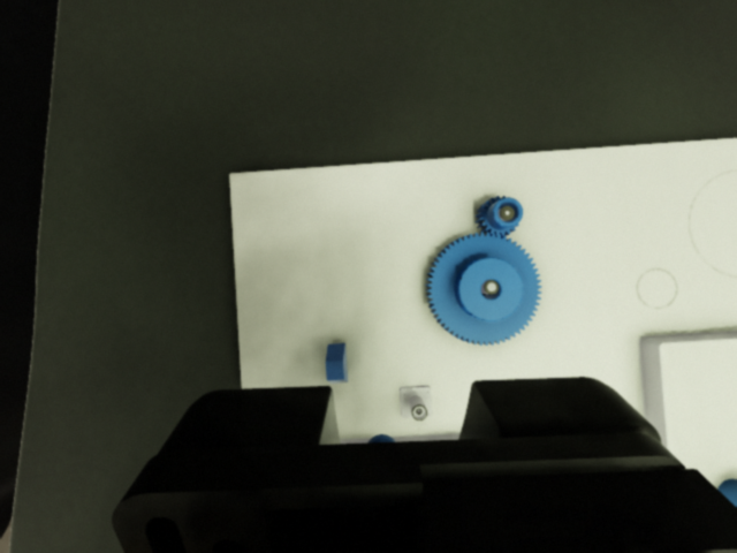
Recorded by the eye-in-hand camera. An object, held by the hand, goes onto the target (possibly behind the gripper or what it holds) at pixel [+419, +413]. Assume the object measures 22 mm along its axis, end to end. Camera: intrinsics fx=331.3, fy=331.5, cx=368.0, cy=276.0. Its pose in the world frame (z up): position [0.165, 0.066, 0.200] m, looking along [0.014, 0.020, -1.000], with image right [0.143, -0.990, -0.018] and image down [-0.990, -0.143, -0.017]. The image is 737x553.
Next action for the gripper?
Tilt the object's back end 4.2° nearer to the camera, pivoting on its leading end. Move the object 21.4 mm to the right and 3.3 mm nearer to the camera. Then slide it straight on.

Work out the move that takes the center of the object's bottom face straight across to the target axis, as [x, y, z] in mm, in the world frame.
[10.0, -19.2, 0.0]

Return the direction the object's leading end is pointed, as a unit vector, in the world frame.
[0.06, 0.04, -1.00]
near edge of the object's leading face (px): [379, 433]
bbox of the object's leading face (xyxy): [365, 433, 398, 464]
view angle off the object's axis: 30.7°
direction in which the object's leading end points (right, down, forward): [-0.01, -0.05, 1.00]
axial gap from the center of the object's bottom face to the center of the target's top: 23.9 mm
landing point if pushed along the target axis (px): [380, 426]
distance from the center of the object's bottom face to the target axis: 21.6 mm
